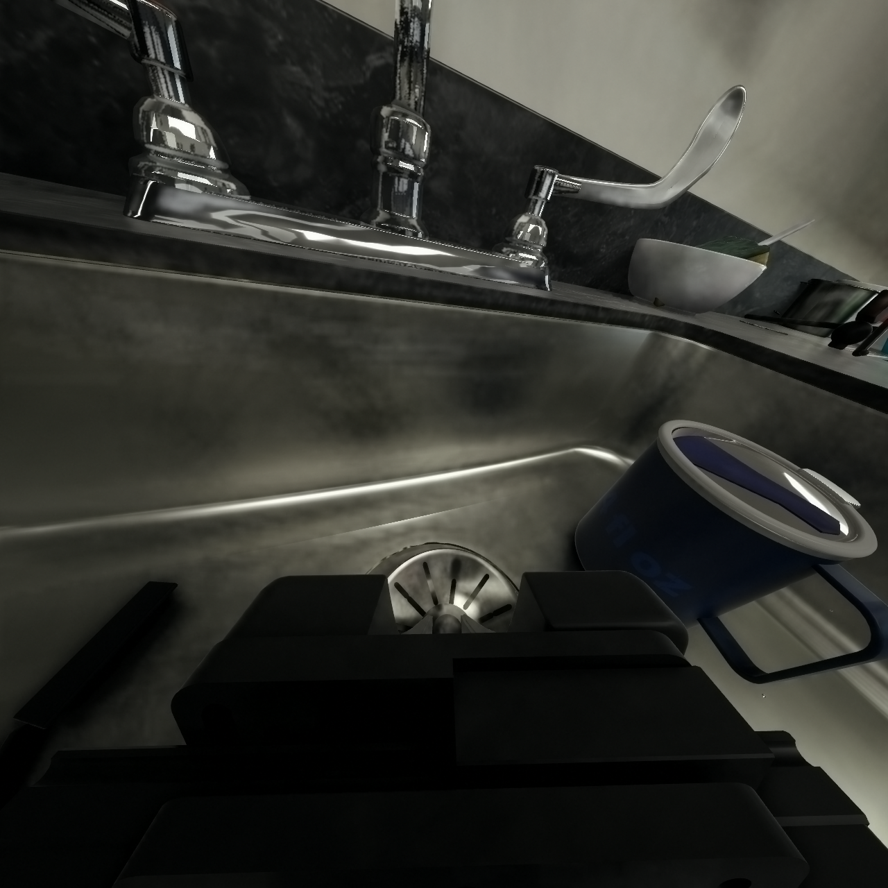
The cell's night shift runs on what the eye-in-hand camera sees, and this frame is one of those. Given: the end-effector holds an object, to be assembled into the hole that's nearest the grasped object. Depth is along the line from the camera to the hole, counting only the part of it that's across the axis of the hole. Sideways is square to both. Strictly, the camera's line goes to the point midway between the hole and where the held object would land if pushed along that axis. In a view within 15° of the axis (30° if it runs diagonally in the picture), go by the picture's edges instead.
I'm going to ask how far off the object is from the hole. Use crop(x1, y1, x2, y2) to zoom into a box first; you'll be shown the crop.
crop(150, 358, 680, 888)
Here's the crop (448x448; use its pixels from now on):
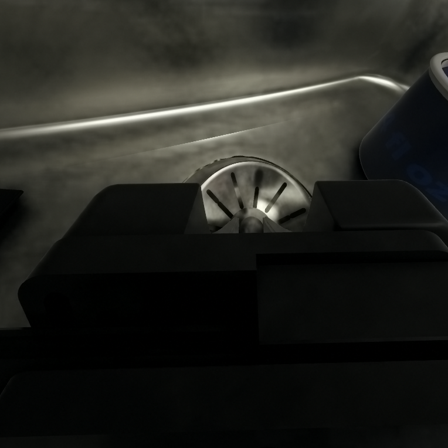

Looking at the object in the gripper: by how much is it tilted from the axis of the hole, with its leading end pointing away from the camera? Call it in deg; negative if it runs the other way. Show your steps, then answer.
If it were straight, the object would be seen about 20° from end-on
It's seen about 3° from end-on
Its tail end leans 20 - 3 = 17° nearer to the camera, so its leading end points further from the camera
So: 17
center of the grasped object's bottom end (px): (250, 235)
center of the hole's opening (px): (248, 237)
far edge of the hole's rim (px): (289, 169)
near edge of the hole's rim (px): (175, 360)
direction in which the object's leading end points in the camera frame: [-0.03, 0.61, 0.79]
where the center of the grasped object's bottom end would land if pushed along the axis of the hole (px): (248, 238)
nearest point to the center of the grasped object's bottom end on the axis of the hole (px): (250, 234)
